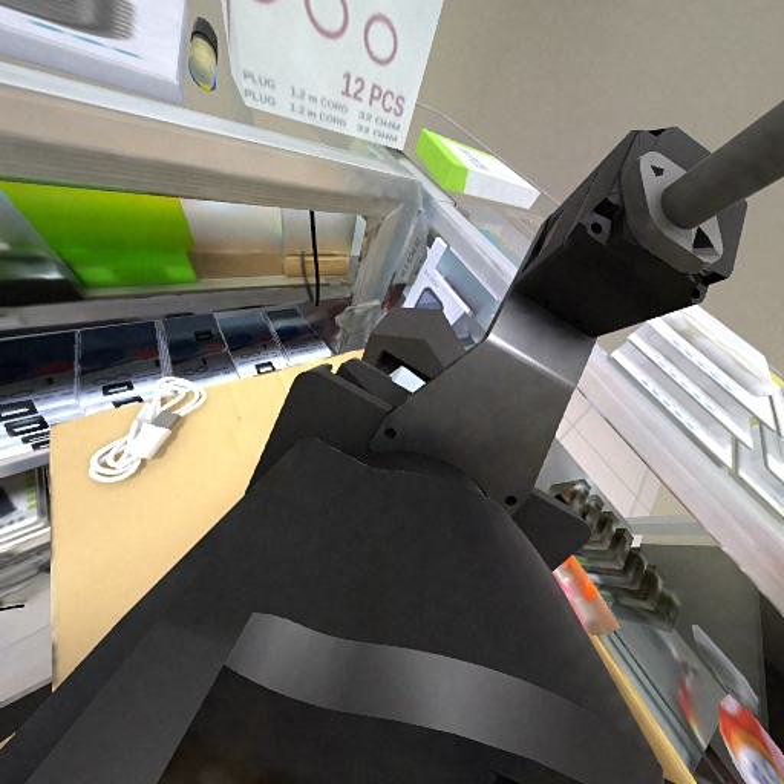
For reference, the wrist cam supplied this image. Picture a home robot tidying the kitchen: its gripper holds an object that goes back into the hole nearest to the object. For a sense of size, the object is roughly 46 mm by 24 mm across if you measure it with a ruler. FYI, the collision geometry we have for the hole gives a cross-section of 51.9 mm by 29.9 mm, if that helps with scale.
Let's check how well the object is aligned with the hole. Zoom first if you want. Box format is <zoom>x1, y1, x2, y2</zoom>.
<zoom>300, 270, 480, 450</zoom>
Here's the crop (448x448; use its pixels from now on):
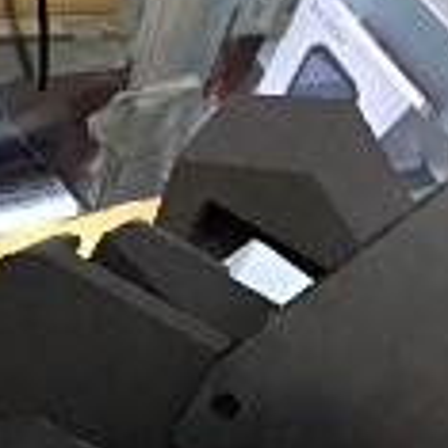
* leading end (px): (293, 285)
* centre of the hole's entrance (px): (256, 261)
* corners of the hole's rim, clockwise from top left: (204, 195), (341, 276), (302, 320), (181, 248)
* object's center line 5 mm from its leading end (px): (287, 297)
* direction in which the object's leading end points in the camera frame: [0.42, -0.79, 0.45]
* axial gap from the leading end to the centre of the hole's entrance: 5 mm
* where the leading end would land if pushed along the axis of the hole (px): (297, 276)
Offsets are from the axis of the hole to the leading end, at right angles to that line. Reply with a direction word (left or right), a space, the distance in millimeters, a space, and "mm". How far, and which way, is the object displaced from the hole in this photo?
right 15 mm
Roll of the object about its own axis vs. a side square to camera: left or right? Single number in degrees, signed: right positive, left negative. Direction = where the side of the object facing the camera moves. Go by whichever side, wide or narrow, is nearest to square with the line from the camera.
21.3
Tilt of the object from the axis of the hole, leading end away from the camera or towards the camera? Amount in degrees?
10.0° towards
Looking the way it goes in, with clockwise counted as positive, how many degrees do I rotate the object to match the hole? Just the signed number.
-13.0
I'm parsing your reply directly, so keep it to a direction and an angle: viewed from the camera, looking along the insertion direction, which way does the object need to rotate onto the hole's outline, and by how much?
counterclockwise 13.0°
